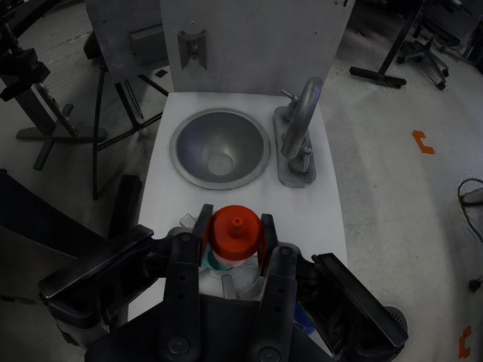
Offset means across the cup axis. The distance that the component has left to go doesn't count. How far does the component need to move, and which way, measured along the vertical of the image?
3.2 mm toward the top
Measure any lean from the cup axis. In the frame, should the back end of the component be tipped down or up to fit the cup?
up
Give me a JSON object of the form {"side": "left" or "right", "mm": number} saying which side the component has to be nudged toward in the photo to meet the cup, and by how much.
{"side": "left", "mm": 10.9}
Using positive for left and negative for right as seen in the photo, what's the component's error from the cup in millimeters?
-10.9 mm
